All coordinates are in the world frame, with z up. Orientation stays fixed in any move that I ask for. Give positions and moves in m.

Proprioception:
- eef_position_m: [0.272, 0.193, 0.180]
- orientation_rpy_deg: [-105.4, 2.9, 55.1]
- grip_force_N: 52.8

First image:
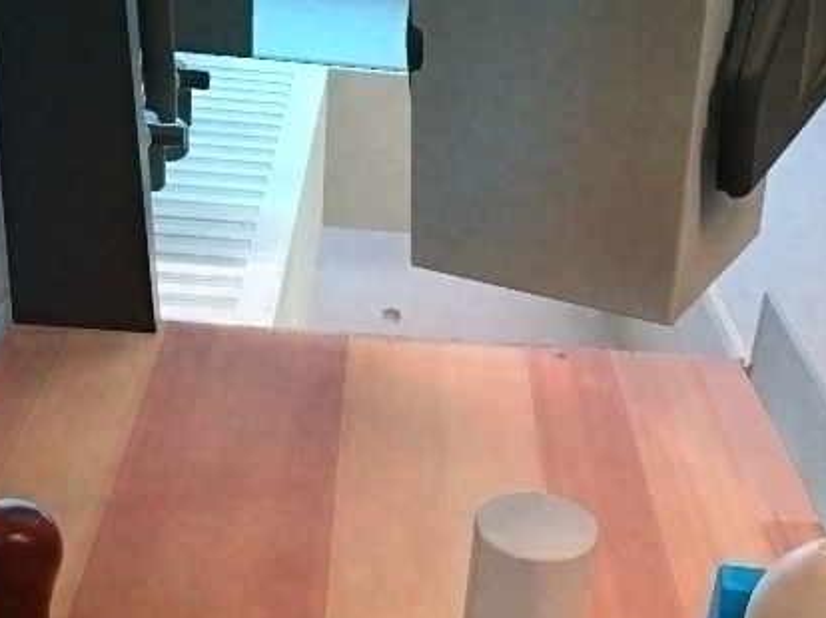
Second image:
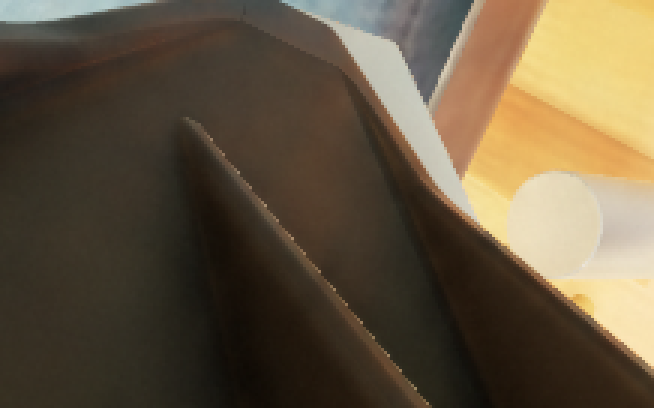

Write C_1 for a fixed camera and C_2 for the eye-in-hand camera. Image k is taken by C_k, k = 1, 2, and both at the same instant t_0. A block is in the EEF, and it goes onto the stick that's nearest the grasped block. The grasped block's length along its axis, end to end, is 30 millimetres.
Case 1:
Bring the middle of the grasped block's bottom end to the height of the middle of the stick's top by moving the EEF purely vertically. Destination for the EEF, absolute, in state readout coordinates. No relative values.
[0.272, 0.193, 0.144]

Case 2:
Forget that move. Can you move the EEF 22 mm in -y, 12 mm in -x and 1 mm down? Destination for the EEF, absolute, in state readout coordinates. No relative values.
[0.260, 0.171, 0.179]
